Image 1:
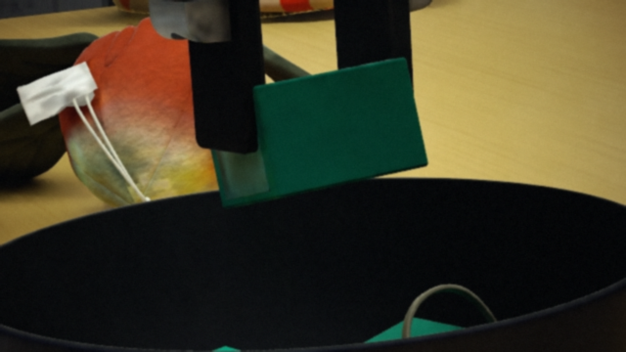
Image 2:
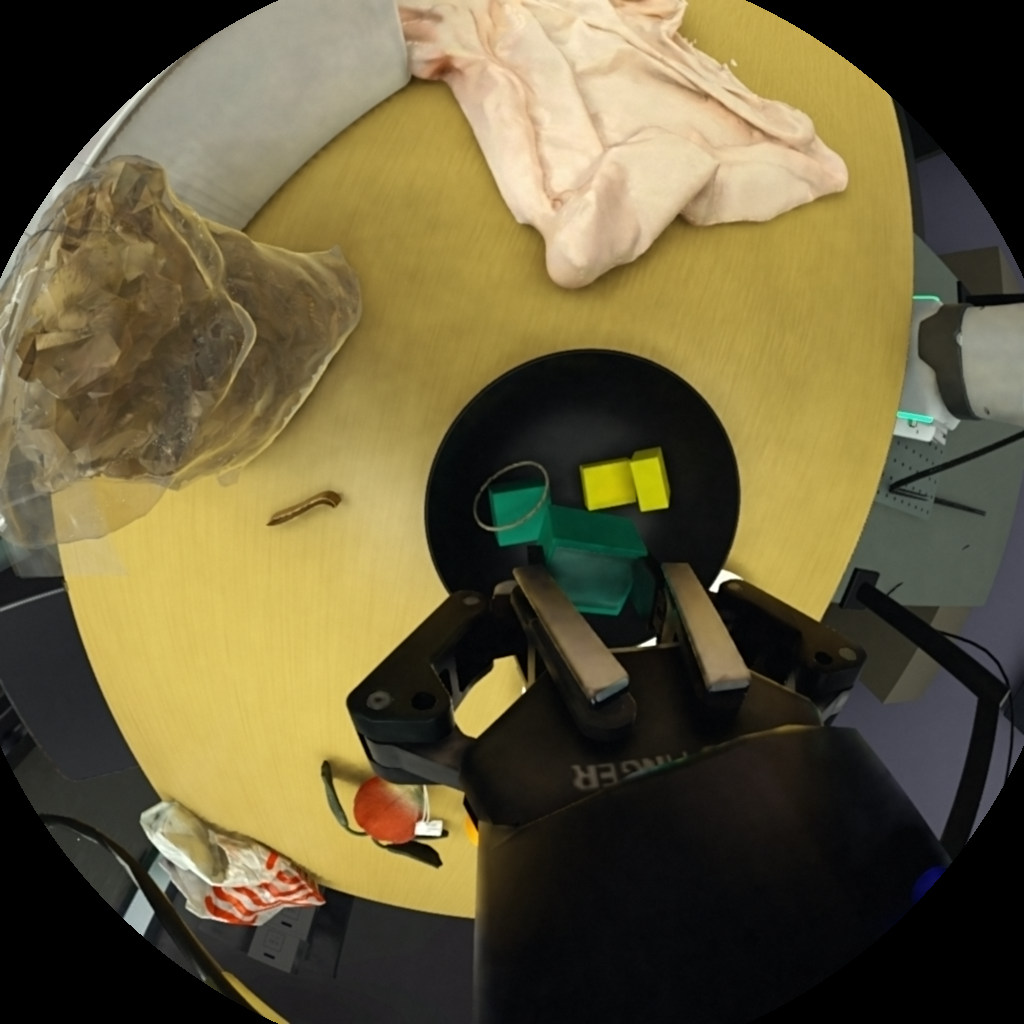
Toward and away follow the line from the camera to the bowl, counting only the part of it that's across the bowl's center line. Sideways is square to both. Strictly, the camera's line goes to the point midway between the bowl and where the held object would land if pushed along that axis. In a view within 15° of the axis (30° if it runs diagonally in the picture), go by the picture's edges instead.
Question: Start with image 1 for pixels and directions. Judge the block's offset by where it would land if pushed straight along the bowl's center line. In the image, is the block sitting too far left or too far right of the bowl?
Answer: Right

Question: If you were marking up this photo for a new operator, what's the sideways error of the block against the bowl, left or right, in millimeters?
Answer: Right, 5.0 mm

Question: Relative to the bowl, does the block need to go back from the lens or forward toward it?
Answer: Forward toward the lens, 10.2 mm.

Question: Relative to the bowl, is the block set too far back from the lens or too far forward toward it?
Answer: Too far back from the lens, 10.2 mm.

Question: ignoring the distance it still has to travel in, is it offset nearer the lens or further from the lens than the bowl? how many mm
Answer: further from the lens, 10.2 mm

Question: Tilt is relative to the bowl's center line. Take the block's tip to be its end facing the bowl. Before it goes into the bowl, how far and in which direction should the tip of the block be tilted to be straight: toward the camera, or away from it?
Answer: 12° away from the camera

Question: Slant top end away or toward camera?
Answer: toward

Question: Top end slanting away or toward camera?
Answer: away

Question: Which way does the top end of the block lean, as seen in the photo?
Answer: Left

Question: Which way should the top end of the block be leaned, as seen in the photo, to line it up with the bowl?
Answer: Right
